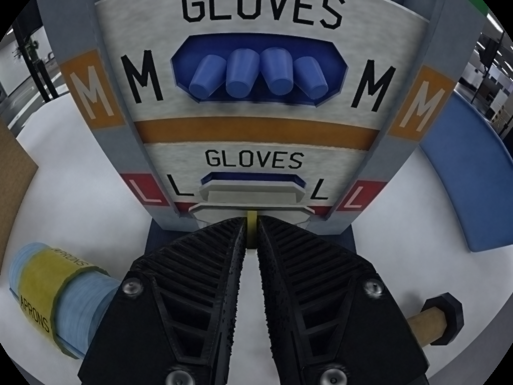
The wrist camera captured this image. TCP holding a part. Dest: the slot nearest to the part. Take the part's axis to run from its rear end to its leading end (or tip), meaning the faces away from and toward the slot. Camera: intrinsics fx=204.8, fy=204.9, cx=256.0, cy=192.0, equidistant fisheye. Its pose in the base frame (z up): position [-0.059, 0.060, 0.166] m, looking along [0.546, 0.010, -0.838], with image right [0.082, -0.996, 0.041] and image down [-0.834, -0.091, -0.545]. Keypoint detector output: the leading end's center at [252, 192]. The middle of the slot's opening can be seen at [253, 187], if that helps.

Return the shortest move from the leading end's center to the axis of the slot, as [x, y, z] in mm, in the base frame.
[0.0, -0.5, -9.9]

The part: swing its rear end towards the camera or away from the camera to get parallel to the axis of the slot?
Towards

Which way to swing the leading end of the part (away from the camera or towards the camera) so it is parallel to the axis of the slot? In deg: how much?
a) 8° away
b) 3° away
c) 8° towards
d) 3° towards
a

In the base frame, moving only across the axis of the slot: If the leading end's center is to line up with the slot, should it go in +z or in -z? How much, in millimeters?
-z, 9.9 mm

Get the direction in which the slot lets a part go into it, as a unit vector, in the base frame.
[1.00, 0.08, 0.00]

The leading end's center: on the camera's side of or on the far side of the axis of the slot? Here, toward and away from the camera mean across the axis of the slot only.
Camera's side

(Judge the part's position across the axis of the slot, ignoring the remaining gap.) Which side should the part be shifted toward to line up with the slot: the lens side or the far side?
the far side

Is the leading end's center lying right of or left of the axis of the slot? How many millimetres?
Left, 0.4 mm
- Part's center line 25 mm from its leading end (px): [251, 243]
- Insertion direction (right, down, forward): [0.01, -0.84, 0.55]
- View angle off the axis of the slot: 55°
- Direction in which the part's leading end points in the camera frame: [0.01, -0.91, 0.42]
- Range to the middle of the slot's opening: 11.3 cm
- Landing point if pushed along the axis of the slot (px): [252, 176]
